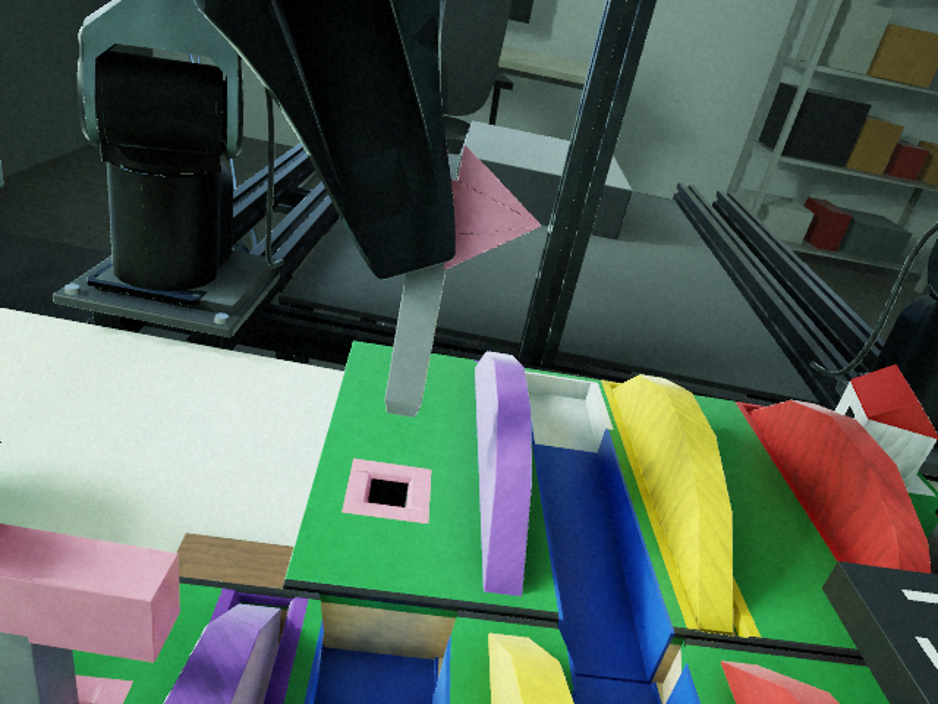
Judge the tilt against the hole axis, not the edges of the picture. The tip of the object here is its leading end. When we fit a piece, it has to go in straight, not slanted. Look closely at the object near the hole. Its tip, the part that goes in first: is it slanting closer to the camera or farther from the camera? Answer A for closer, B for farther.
A

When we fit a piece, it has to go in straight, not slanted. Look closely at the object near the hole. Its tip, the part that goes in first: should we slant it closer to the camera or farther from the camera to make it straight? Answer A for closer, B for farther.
B

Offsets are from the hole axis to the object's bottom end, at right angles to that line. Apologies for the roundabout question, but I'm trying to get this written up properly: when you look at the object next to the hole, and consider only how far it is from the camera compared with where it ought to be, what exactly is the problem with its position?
It's too far from the camera

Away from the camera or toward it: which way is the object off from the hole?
away
